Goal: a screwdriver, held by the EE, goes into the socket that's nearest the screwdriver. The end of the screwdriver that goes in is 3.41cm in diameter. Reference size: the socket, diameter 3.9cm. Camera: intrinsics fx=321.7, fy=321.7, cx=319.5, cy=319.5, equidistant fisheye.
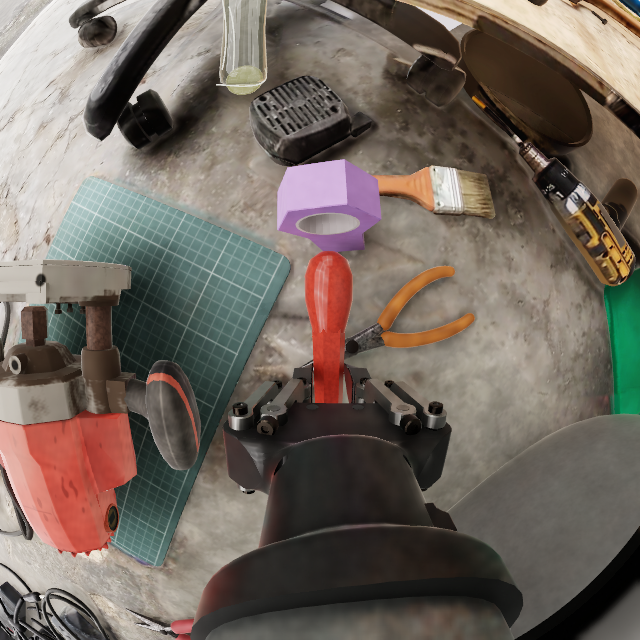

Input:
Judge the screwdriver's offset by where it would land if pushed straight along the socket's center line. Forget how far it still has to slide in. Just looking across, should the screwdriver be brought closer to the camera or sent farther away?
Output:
closer
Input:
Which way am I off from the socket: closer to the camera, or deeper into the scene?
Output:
Deeper into the scene.
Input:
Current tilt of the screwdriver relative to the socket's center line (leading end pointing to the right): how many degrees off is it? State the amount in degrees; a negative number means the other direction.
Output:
2
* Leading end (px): [328, 253]
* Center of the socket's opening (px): [327, 224]
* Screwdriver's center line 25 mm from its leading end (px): [328, 287]
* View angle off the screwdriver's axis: 76°
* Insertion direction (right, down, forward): [-0.03, -1.00, 0.05]
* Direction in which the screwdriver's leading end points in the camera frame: [0.00, -1.00, 0.04]
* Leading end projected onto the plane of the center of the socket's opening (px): [327, 235]
